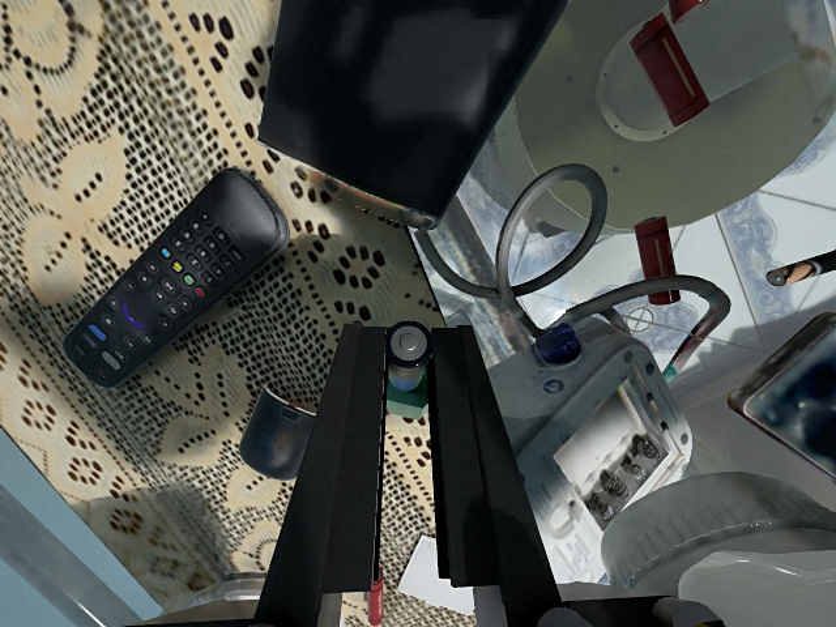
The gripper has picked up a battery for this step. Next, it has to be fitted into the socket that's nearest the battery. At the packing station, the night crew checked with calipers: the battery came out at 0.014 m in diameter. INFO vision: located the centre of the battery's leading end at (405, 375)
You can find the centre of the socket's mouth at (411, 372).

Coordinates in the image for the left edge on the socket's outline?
(391, 370)
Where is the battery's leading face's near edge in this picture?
(403, 391)
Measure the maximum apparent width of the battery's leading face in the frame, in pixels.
32 px
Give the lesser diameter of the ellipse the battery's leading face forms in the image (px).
31 px
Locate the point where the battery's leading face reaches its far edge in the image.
(406, 360)
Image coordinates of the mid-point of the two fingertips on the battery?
(408, 353)
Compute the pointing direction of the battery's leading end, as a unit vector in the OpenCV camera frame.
[-0.06, 0.40, 0.91]
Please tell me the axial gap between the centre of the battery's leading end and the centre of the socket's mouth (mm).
1.3 mm
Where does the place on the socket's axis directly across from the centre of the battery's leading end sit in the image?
(411, 371)
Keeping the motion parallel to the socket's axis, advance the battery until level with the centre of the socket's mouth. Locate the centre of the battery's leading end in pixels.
(405, 376)
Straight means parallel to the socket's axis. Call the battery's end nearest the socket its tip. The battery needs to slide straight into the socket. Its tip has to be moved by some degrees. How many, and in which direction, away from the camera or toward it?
7 degrees, toward the camera.
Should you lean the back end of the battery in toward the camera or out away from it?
away
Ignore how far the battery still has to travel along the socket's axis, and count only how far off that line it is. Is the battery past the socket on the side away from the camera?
No
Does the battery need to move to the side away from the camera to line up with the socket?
Yes
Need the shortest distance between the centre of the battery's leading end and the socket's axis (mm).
3.4 mm
